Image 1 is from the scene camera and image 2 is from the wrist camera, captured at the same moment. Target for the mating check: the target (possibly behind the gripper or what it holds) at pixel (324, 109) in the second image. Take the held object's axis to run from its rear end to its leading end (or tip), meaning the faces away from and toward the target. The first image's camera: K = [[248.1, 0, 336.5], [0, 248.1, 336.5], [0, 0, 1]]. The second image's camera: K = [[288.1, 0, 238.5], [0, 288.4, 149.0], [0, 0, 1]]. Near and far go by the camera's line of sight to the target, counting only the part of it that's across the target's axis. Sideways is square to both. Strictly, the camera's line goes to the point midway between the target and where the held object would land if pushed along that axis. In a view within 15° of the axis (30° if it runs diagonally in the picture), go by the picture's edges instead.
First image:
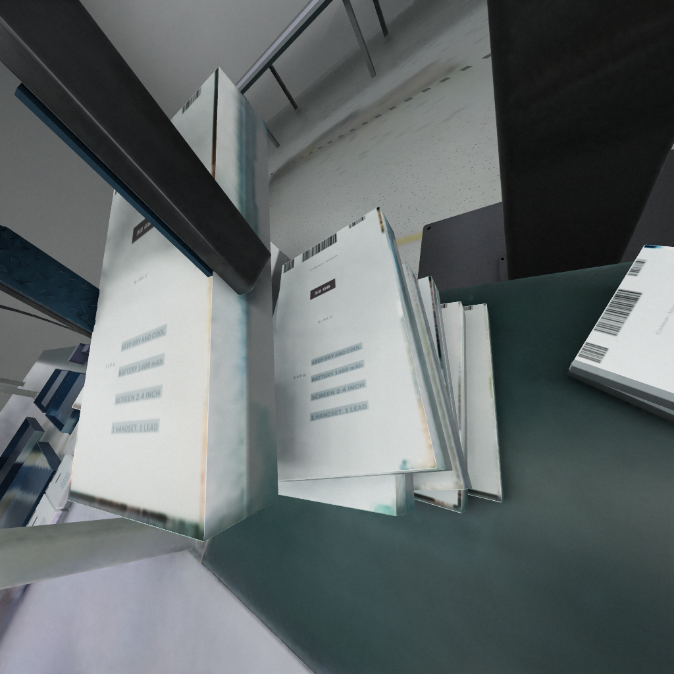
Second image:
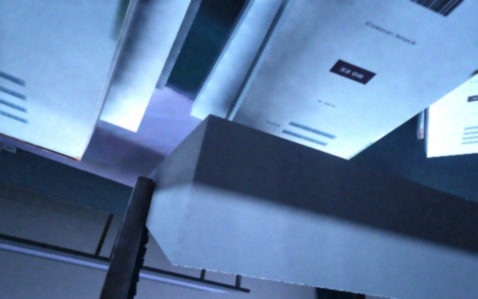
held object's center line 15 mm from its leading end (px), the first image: (167, 295)
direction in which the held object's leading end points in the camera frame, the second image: [0.21, -0.95, 0.24]
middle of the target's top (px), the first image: (326, 324)
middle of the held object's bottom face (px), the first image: (202, 304)
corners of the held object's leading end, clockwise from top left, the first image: (164, 208), (266, 123), (278, 500), (139, 480)
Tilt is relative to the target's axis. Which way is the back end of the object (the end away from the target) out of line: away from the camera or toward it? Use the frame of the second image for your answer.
Away from the camera
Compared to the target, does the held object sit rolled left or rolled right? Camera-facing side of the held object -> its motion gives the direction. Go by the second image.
right
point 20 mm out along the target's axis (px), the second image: (325, 139)
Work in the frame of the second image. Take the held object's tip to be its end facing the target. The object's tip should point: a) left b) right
a
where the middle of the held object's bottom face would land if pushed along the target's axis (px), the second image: (266, 97)
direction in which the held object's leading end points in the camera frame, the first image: [0.50, 0.16, 0.85]
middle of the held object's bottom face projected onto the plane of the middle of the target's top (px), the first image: (283, 349)
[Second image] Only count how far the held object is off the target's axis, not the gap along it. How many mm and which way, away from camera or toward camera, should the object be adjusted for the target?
8.8 mm away from the camera.
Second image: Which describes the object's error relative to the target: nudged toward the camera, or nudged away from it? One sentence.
It's nudged toward the camera.
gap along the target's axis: 54.1 mm
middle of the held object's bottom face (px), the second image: (255, 188)
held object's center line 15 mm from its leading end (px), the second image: (248, 221)
